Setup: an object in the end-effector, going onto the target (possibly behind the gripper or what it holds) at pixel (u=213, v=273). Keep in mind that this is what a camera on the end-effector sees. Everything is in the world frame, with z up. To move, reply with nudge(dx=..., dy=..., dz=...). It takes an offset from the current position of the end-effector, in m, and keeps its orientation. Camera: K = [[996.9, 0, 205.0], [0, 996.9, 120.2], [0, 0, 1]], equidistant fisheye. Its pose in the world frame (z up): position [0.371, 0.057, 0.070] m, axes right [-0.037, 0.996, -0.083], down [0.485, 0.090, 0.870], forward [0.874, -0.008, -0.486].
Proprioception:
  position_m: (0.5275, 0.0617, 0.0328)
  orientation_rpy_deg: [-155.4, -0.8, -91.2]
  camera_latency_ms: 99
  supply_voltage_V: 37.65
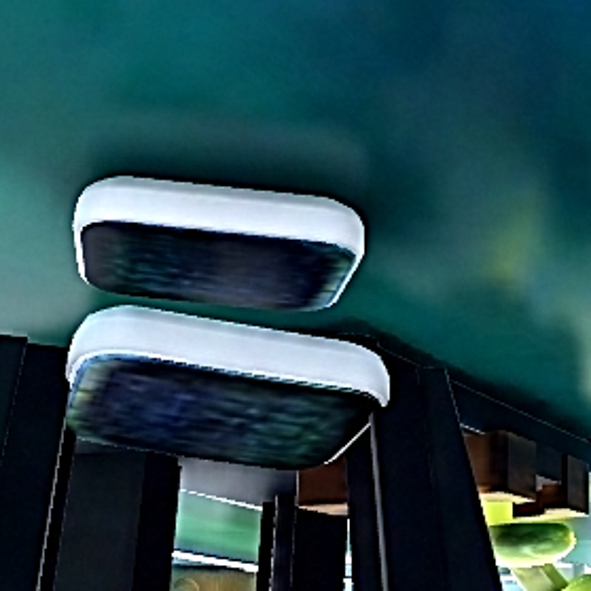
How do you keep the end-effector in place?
nudge(dx=0.0000, dy=0.0000, dz=0.0000)
